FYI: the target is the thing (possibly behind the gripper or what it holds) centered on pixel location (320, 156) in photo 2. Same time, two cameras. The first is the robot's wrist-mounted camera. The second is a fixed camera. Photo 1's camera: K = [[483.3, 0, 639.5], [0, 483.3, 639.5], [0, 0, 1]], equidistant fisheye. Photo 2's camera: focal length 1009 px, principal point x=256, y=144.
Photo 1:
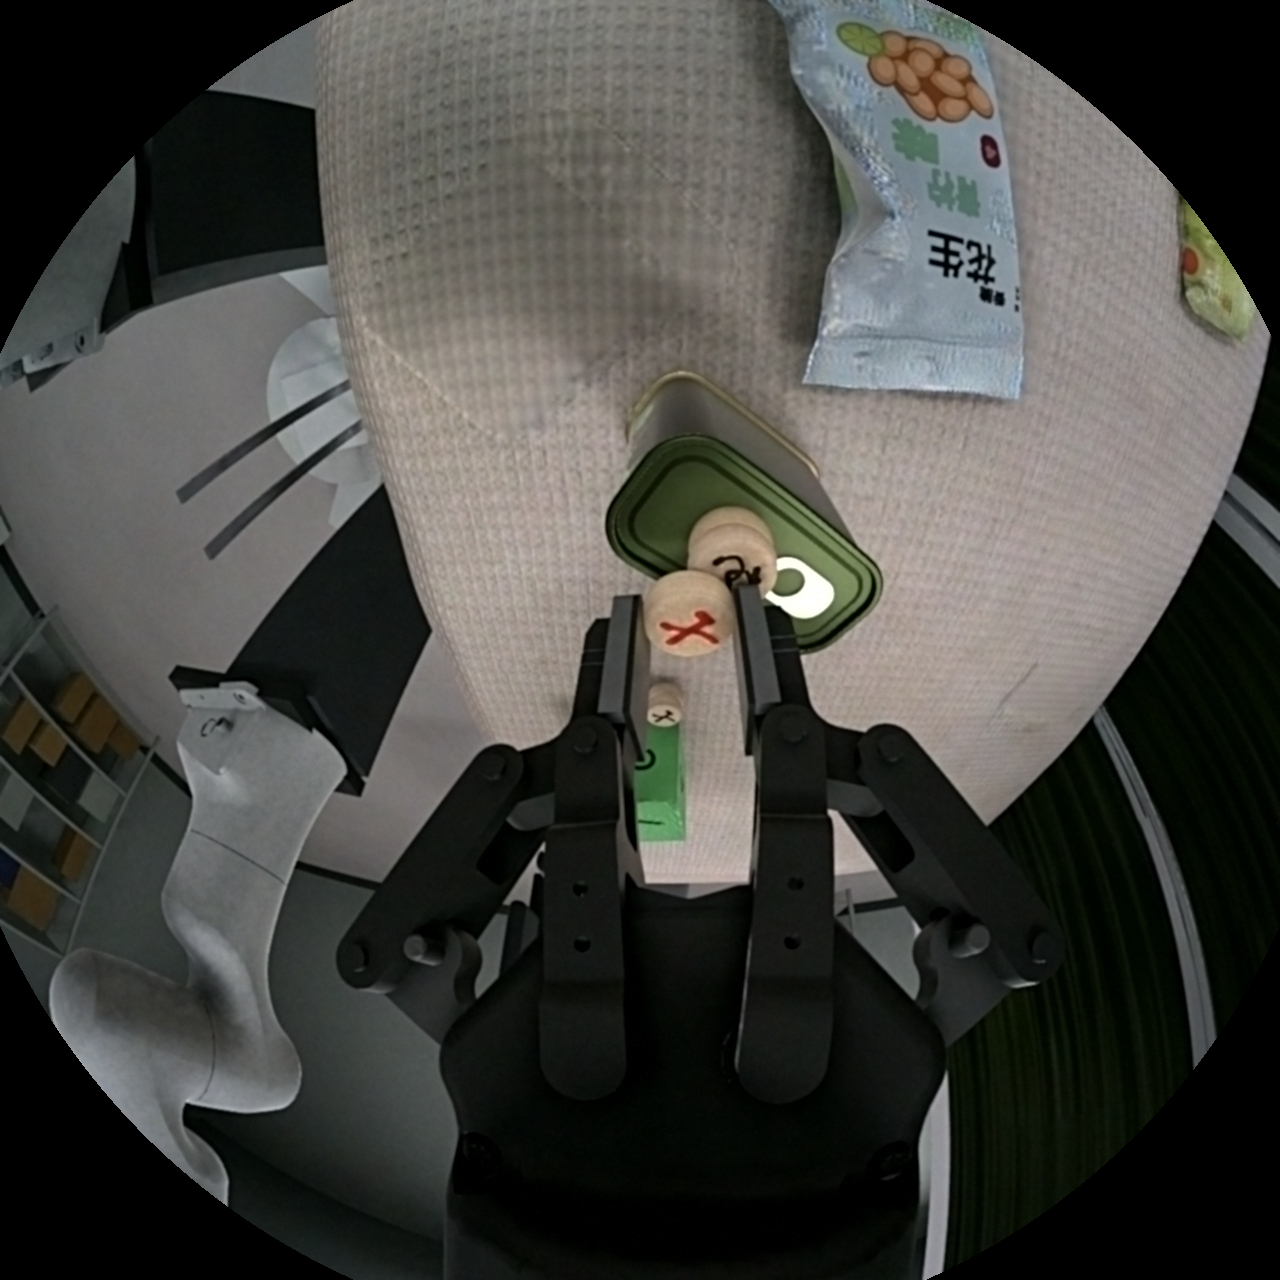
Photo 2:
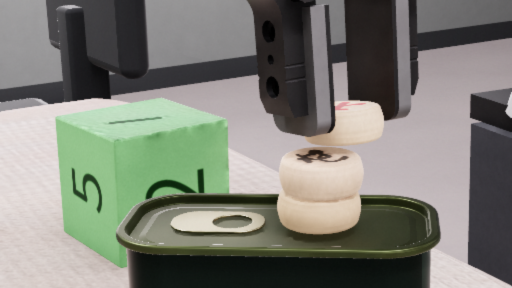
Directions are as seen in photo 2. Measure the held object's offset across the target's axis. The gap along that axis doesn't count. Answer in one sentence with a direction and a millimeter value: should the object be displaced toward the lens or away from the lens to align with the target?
It should be displaced 12.3 mm toward the lens.
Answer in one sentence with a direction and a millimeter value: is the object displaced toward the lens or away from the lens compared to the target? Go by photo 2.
It is displaced 12.3 mm away from the lens.
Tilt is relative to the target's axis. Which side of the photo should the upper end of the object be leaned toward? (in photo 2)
The right.
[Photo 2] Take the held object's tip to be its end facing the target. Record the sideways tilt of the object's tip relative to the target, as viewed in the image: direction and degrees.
Right, 3°
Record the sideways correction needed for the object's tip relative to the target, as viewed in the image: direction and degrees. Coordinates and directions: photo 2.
Left, 3°
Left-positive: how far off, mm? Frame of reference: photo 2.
-6.8 mm
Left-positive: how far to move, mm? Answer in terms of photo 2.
6.8 mm
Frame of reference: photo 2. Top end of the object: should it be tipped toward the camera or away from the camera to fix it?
toward
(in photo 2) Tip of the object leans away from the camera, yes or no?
No
